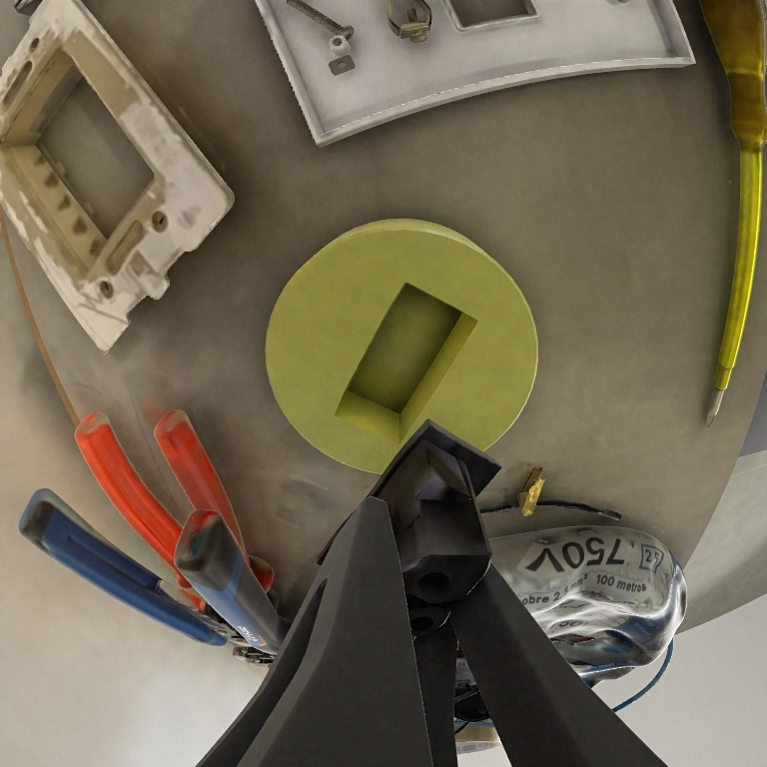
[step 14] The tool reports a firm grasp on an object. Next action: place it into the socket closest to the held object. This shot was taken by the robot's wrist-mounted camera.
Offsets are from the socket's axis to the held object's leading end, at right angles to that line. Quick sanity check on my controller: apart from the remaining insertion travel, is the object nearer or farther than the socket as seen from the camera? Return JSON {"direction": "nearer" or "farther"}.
{"direction": "farther"}
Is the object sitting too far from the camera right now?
Yes
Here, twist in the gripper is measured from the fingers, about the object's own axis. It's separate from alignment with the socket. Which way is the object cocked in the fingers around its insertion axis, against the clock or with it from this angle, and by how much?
With the clock, 7°
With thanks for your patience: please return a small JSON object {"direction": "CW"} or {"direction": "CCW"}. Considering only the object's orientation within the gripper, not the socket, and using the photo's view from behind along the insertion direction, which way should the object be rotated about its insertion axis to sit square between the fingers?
{"direction": "CCW"}
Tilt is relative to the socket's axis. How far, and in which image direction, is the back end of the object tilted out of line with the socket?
6° to the right
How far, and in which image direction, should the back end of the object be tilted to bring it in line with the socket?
6° to the left
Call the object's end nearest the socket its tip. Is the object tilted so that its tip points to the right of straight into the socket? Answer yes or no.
no
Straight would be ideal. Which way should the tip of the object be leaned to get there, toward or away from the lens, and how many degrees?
Toward the lens, 8°
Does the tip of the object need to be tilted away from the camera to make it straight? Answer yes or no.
no
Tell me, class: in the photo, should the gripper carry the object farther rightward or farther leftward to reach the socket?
It should carry it farther leftward.
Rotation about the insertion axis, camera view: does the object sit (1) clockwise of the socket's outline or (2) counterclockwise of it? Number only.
1
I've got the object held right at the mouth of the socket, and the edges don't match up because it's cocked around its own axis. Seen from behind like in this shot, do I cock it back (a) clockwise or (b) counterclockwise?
b
